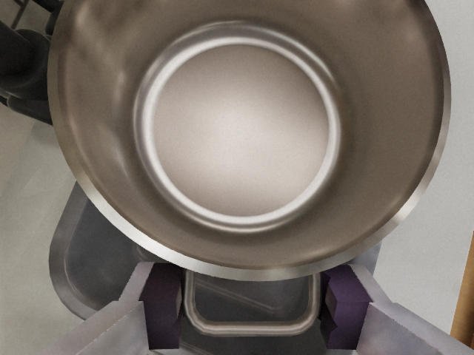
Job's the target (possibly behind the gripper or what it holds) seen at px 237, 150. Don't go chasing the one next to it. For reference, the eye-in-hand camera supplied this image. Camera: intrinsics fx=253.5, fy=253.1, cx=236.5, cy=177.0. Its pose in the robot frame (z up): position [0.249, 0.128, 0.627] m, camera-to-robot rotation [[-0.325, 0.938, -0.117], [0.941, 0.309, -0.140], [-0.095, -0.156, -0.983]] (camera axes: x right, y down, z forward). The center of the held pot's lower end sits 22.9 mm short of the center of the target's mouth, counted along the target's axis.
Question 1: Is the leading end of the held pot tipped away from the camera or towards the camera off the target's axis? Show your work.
Leading end at (242, 127)
50 mm back along its center line: (258, 79)
If it were straight, that would be at (231, 73)
The difference has a component of 12.2 px towards the camera
At about 2.88 px/mm, that's 12.2 / 2.88 = 4.2 mm
Its back end leans asin(4.2 / 50) = 5° that way, so its leading end points away from the camera
So: Away
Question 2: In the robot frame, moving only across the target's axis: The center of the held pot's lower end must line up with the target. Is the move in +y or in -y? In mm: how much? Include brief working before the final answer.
Move right ≈ -6.4 mm, along [-0.56, 0.83, 0.00]
Move away from the camera ≈ -4.0 mm, along [-0.83, -0.56, 0.00]
y: -6.4 × 0.83 + -4.0 × -0.56 = -3.1 mm
So: 3.1 mm -y
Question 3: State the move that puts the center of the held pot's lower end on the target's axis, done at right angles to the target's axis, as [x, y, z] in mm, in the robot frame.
[6.9, -3.0, 0.0]
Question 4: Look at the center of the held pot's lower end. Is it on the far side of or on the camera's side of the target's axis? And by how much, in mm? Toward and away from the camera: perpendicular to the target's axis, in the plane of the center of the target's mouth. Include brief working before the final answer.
Leading end at (242, 127), target at (237, 150)
Gap along the axis ≈ 22.9 mm
Pushed straight in, it lands at (245, 141)
Its miss has a component of 6.5 px away from the camera
Scale that way ≈ 1.6 px/mm
Offset = 6.5 / 1.6 = 4.1 mm
So: 4.1 mm to the far side
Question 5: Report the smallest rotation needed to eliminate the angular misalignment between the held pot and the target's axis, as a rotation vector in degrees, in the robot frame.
[10, 1, 0]
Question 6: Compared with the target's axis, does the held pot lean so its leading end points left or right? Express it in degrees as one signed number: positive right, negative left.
-9
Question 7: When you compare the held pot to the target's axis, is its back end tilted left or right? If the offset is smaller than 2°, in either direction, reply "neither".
Right
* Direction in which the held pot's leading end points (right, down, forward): [-0.08, 0.11, 0.99]
